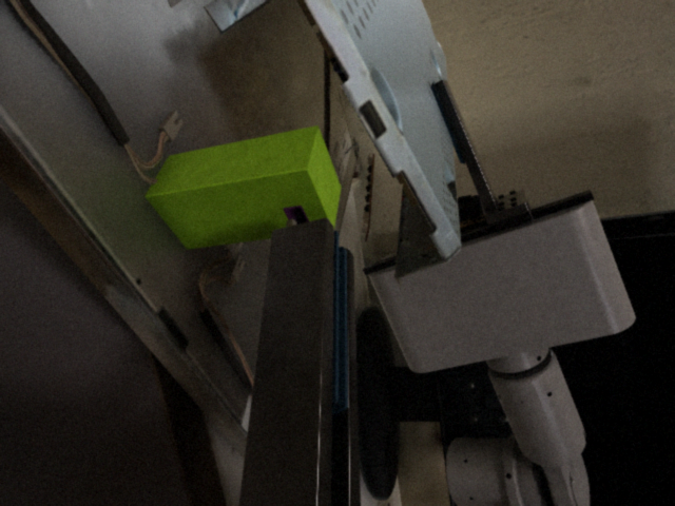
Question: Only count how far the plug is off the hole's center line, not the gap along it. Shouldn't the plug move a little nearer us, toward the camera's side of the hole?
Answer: No
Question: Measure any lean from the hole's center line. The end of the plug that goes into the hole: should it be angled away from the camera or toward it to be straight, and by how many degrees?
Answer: Away from the camera, 7°
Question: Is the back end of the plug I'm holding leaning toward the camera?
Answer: No.
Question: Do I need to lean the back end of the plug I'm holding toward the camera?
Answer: Yes.
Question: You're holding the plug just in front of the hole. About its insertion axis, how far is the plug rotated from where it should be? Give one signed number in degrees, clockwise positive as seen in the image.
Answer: -16°
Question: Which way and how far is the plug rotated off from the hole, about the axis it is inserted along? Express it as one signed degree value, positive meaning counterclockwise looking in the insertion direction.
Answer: +16°
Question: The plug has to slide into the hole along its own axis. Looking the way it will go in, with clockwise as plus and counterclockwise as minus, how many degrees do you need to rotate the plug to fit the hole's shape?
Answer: +16°
